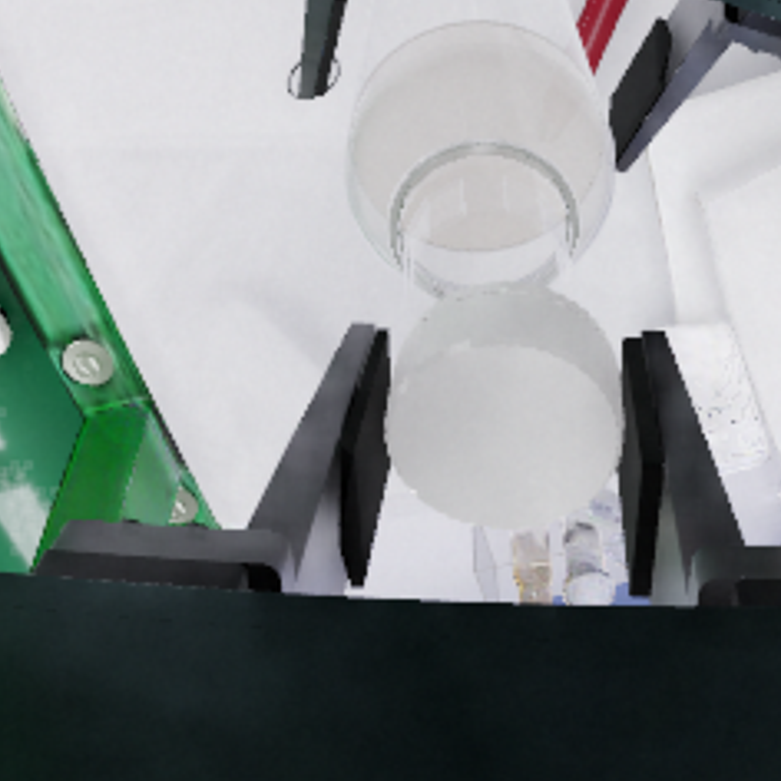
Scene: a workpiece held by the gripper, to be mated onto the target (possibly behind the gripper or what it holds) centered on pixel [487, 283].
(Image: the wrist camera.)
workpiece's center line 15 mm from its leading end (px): (504, 429)
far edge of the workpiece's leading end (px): (513, 467)
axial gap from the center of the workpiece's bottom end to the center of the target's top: 30.9 mm
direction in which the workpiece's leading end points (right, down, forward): [0.05, -0.54, 0.84]
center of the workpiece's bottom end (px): (507, 378)

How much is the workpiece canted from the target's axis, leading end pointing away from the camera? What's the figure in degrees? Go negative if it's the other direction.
4

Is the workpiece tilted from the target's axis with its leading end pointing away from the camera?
yes
